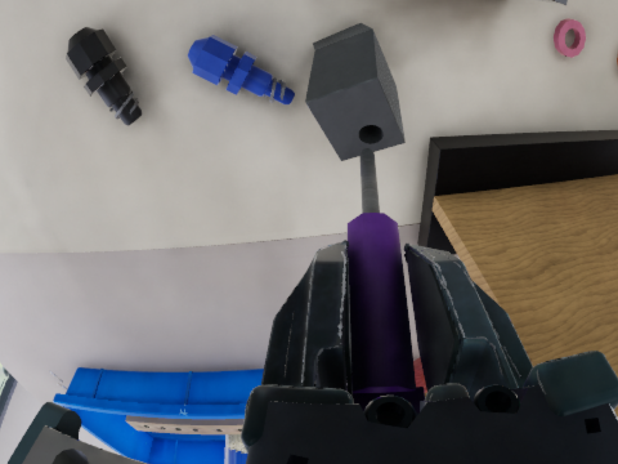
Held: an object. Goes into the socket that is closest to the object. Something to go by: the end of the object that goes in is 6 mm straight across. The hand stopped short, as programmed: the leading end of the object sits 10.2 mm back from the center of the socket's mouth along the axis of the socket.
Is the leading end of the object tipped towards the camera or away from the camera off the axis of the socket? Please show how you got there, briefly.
Leading end at [366, 151]
50 mm back along its center line: [373, 248]
If it were straight, that would be at [369, 258]
The difference has a component of 9.0 px towards the camera
At about 1.6 px/mm, that's 9.0 / 1.6 = 5.6 mm
Its rear end leans asin(5.6 / 50) = 6° that way, so its leading end points away from the camera
Answer: Away
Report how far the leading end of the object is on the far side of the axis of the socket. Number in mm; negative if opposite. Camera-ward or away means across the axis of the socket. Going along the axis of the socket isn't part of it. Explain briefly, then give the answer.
Leading end at [366, 151], socket at [370, 134]
Gap along the axis ≈ 10.2 mm
Pushed straight in, it lands at [366, 134]
Its miss has a component of 0.0 px away from the camera
Scale that way ≈ 1.76 px/mm
Offset = 0.0 / 1.76 = 0.0 mm
Answer: 0.0
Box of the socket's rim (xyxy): [358, 124, 383, 143]
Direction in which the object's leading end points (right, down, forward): [0.00, -0.64, 0.77]
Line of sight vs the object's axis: 37 deg
